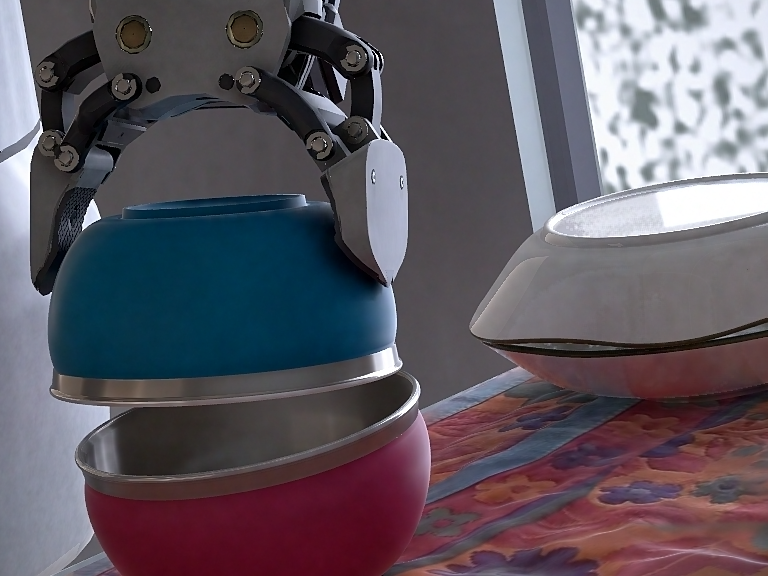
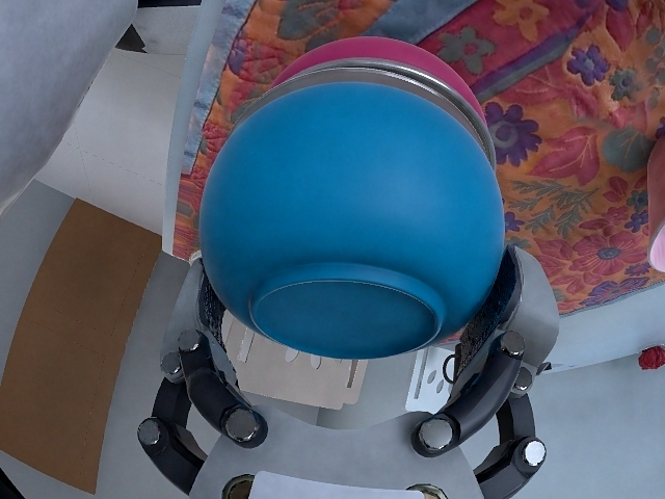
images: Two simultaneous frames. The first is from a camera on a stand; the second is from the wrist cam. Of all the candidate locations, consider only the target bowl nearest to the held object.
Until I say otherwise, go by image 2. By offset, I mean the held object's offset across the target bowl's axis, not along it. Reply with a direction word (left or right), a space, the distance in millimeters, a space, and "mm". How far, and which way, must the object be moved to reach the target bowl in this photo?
right 5 mm
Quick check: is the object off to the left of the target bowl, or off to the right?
It's off to the left.
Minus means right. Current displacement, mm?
5 mm
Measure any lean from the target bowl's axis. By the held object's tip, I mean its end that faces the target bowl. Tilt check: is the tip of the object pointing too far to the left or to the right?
left
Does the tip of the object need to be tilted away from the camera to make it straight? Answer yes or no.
no
